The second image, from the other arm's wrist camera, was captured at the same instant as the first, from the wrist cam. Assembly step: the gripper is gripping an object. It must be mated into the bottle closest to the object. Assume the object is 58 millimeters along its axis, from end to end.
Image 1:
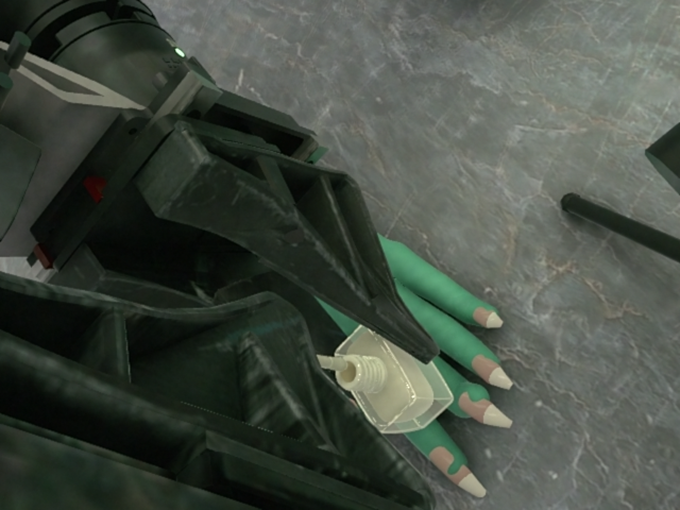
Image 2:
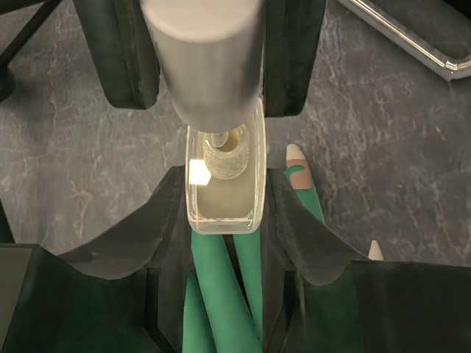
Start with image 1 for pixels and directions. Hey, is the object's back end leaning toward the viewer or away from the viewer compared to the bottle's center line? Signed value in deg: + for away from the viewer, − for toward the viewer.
-1.4
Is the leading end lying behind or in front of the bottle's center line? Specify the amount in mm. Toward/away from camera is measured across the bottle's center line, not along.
0.3 mm behind
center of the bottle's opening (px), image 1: (347, 371)
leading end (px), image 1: (345, 365)
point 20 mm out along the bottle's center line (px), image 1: (309, 365)
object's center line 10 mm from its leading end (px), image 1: (327, 362)
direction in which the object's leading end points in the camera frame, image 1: [0.57, 0.23, 0.79]
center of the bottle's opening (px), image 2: (225, 137)
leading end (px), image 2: (220, 142)
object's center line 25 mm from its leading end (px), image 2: (215, 97)
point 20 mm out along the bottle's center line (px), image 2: (223, 106)
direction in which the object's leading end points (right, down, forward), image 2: [0.01, 0.26, 0.97]
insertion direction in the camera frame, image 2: [0.00, 0.23, 0.97]
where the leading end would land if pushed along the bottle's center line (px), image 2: (220, 144)
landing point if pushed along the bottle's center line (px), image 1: (348, 365)
